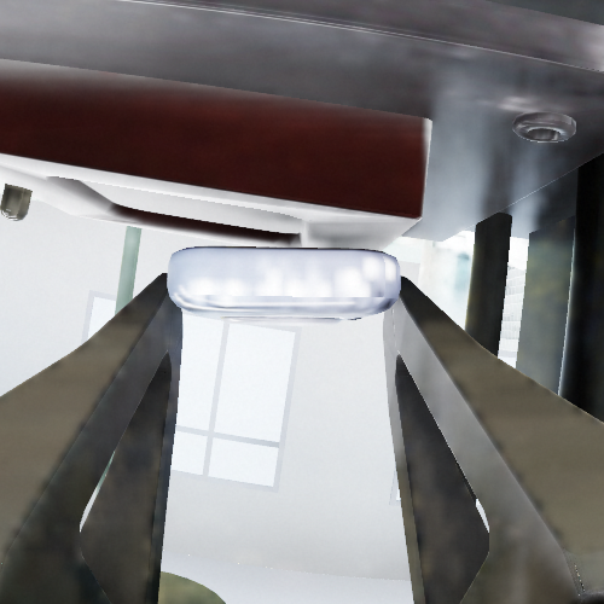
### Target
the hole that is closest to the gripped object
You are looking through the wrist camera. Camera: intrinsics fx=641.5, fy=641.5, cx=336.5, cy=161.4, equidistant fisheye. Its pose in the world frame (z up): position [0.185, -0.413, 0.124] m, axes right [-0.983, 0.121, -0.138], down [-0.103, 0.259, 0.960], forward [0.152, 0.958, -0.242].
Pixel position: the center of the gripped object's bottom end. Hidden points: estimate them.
[282, 262]

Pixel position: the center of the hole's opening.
[189, 218]

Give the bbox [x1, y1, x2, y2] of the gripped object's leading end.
[162, 242, 408, 275]

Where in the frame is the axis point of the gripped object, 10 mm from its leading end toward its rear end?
[281, 316]

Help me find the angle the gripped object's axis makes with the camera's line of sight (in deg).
83°

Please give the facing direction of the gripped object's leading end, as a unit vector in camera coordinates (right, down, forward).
[0.00, -0.96, 0.28]

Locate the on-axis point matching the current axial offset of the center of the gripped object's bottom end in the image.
[183, 249]

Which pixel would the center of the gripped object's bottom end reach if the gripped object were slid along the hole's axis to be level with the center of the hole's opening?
[287, 230]

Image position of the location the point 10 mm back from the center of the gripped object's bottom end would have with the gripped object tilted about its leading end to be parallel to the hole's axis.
[274, 315]

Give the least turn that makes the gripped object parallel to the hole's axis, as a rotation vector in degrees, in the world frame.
[-1, 8, 0]

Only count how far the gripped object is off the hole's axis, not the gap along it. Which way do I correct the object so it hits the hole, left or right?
left

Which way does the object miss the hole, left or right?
right

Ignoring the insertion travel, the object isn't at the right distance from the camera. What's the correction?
Move it farther from the camera.

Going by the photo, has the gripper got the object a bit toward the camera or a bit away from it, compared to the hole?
A bit toward the camera, 8 mm.

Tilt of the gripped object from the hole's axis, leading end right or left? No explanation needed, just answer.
Left

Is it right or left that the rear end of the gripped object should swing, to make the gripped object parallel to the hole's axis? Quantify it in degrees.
Left, 8°

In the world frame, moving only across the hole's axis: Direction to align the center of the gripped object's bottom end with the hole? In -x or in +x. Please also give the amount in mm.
+x, 21 mm

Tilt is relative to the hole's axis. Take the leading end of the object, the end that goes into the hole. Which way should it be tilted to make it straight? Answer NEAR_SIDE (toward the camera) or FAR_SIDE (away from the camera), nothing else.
NEAR_SIDE

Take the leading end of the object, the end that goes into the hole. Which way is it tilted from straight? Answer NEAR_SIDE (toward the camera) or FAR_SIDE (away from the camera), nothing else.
FAR_SIDE

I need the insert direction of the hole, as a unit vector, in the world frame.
[0.00, 0.00, -1.00]

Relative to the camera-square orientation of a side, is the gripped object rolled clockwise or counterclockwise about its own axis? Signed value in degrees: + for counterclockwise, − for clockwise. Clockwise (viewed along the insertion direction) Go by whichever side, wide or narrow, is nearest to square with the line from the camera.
-2
